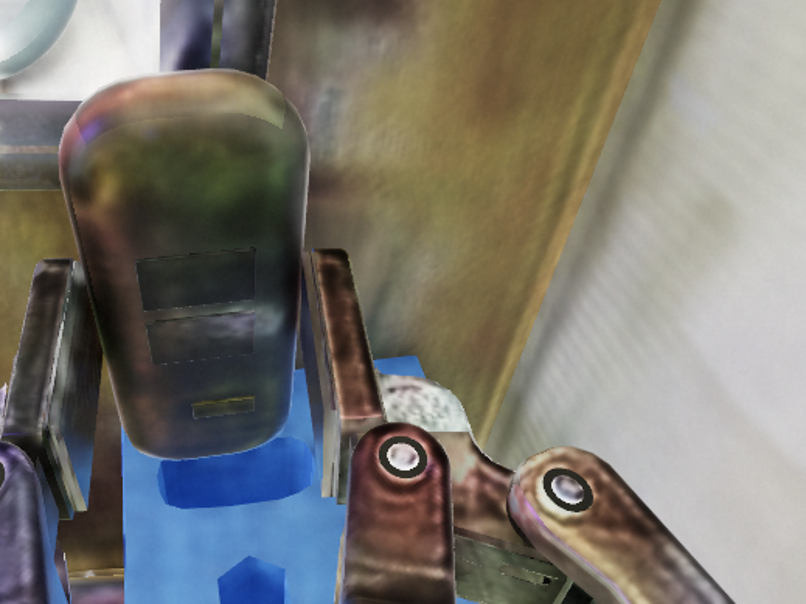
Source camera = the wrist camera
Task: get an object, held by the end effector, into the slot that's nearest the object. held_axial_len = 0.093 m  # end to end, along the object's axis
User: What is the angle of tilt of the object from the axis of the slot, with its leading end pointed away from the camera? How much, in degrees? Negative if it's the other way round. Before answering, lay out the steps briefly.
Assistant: If it were straight, the object would be seen about 36° from end-on
It's seen about 29° from end-on
Its back end leans 36 - 29 = 7° closer to the camera, so its leading end points farther from the camera
Answer: 7

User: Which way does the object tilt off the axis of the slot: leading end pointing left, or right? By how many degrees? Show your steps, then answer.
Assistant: Leading end at (209, 440)
50 mm back along its center line: (196, 296)
If it were straight, that would be at (193, 275)
The difference has a component of 1.6 px right
At about 5.7 px/mm, that's 1.6 / 5.7 = 0.3 mm
Its back end leans asin(0.3 / 50) = 0° that way
Answer: 0 degrees

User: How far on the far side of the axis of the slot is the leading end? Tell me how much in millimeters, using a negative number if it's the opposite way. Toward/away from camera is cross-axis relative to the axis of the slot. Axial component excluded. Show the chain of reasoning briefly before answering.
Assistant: Leading end at (209, 440), slot at (236, 473)
Gap along the axis ≈ 25.4 mm
Pushed straight in, it lands at (215, 501)
Its miss has a component of 25.8 px closer to the camera
Scale that way ≈ 3.51 px/mm
Offset = 25.8 / 3.51 = 7.4 mm
Answer: -7.4
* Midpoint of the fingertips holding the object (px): (198, 290)
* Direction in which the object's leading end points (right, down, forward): [-0.01, 0.66, 0.75]
